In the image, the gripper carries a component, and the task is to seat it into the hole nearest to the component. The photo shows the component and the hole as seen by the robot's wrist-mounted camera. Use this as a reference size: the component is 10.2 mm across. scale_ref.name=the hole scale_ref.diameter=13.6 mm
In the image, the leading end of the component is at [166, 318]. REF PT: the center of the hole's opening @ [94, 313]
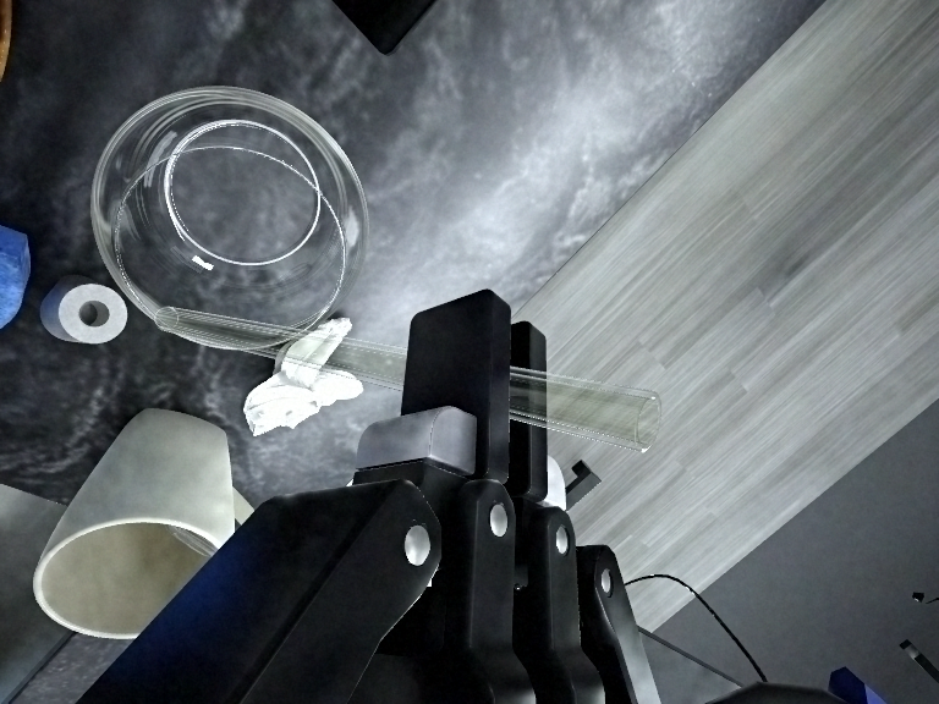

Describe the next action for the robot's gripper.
Swing the component's rear end 4° up in the image and 3° away from the camera, pivoting on its leading end. Shift the component 1.6 mm up in the image. Then push it straight in.
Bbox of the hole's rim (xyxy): [78, 300, 109, 327]
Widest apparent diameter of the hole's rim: 31 px
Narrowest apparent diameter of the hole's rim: 26 px
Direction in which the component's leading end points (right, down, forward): [-0.74, -0.12, 0.66]
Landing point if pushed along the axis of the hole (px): [95, 316]
